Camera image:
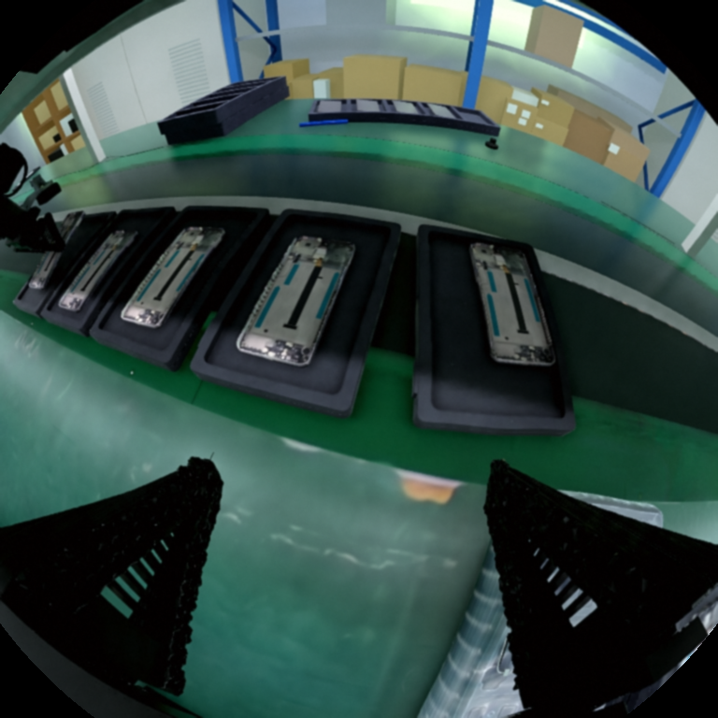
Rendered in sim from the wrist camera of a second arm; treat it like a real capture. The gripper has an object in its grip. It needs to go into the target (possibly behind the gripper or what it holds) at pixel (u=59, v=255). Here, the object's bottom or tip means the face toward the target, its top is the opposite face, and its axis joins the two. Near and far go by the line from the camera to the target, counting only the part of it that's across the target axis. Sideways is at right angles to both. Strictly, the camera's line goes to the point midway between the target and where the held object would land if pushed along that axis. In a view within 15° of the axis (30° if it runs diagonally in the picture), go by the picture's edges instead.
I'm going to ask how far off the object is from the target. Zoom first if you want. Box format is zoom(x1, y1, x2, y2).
zoom(0, 180, 160, 340)
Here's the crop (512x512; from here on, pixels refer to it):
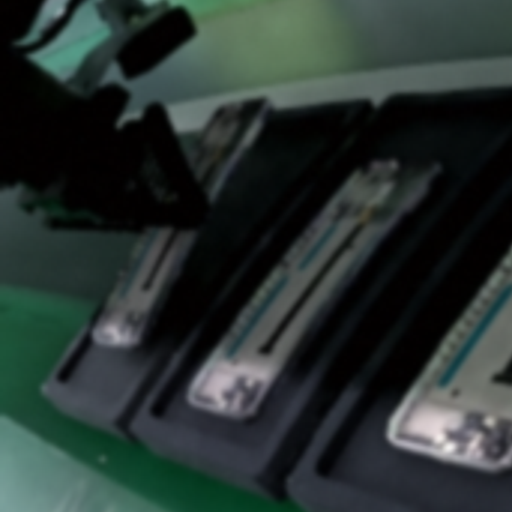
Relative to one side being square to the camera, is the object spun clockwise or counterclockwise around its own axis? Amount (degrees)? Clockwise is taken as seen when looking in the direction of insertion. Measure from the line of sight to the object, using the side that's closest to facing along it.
counterclockwise, 14 deg
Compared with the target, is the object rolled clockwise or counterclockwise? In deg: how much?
counterclockwise, 1 deg
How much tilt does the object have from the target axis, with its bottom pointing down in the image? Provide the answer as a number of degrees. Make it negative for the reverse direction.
-11
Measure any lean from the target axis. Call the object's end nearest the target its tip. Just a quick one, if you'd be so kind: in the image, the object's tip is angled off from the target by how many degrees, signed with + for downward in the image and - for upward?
-11°
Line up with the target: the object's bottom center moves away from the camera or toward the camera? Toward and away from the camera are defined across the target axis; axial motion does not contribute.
away
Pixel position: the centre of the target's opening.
(191, 241)
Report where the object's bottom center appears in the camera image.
(182, 222)
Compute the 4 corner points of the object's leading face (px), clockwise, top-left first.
(225, 112), (279, 102), (140, 353), (97, 345)
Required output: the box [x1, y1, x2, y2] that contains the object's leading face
[97, 102, 279, 353]
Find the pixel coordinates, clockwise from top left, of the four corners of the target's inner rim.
(256, 120), (353, 108), (119, 404), (53, 379)
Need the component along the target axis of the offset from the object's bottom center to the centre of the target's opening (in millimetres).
21.9 mm
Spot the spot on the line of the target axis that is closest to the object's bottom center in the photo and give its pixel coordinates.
(172, 217)
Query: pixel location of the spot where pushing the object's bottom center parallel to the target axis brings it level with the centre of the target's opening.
(200, 246)
